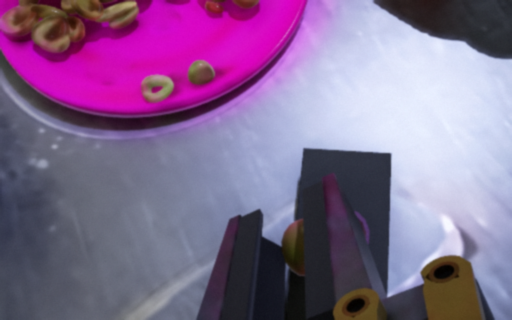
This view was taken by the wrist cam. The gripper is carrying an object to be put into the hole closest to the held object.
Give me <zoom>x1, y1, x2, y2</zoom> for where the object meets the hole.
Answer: <zoom>240, 140, 420, 320</zoom>
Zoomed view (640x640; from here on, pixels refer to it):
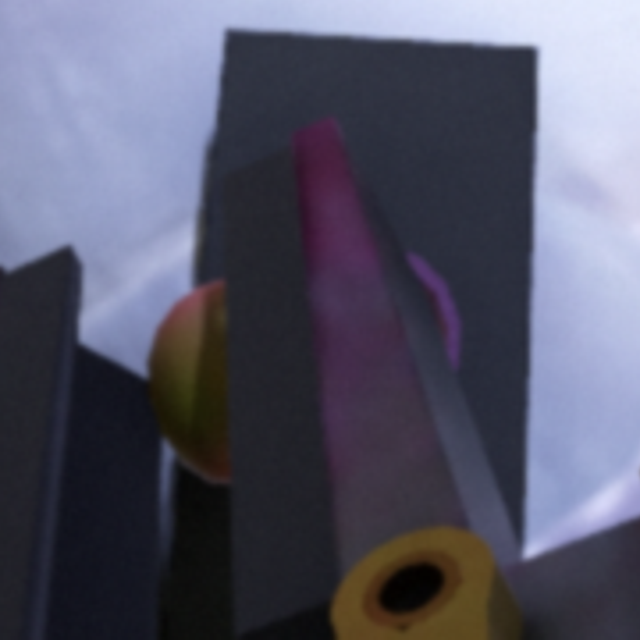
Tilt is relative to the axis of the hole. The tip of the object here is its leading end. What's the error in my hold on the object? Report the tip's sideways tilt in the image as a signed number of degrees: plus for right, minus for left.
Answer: 5°
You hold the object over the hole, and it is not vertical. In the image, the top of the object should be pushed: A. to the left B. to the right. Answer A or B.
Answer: B
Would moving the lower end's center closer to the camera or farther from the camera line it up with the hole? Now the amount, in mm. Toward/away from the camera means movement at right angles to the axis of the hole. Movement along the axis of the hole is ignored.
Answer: Farther, 8 mm
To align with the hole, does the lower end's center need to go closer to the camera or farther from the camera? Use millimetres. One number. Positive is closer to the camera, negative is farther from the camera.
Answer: -8
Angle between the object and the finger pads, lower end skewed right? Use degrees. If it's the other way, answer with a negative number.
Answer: -11
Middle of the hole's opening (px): (364, 353)
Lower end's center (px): (238, 384)
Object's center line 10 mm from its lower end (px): (225, 358)
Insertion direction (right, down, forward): [0.13, 0.42, 0.90]
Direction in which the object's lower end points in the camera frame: [0.21, 0.39, 0.90]
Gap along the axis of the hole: 19 mm
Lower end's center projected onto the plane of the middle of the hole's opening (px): (246, 432)
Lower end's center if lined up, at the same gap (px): (367, 297)
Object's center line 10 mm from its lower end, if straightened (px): (233, 354)
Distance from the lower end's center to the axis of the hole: 16 mm
